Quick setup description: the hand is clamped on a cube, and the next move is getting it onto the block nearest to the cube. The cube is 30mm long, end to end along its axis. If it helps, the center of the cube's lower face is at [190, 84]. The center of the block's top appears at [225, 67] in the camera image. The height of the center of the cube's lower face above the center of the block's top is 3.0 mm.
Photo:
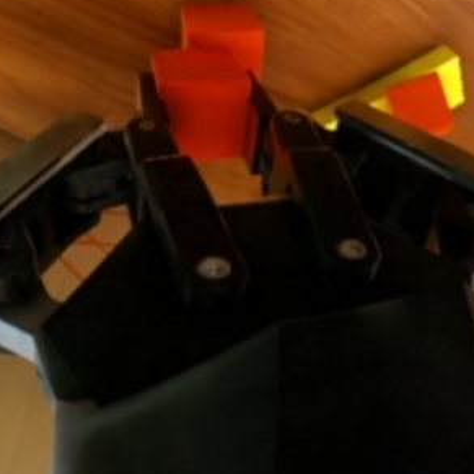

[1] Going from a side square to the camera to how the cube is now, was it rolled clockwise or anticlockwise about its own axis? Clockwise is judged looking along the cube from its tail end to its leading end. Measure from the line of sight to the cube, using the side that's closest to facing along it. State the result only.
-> Clockwise
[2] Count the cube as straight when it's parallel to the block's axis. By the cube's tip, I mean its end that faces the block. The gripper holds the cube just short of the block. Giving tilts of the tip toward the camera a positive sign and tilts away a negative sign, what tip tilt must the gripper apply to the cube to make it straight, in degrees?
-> +4°
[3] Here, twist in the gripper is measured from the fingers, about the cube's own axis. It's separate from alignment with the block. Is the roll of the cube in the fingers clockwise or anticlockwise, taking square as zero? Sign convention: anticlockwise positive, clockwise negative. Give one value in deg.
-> 2
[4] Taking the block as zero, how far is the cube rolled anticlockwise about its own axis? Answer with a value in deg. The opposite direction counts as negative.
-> -1
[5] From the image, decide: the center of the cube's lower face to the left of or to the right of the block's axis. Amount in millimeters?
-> Left, 14 mm
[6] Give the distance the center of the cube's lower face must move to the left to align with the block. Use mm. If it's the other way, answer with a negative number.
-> -14
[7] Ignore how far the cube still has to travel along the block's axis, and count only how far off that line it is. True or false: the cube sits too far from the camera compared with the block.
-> True
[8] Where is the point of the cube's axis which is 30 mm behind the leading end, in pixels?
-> [204, 123]
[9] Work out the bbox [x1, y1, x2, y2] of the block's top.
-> [186, 30, 265, 102]
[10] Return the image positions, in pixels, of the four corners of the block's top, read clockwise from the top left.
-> [187, 32], [265, 30], [258, 99], [186, 102]
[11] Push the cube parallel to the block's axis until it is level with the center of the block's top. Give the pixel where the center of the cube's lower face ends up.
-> [190, 80]
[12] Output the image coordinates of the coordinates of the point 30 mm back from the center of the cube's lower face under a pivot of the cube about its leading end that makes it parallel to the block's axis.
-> [198, 131]
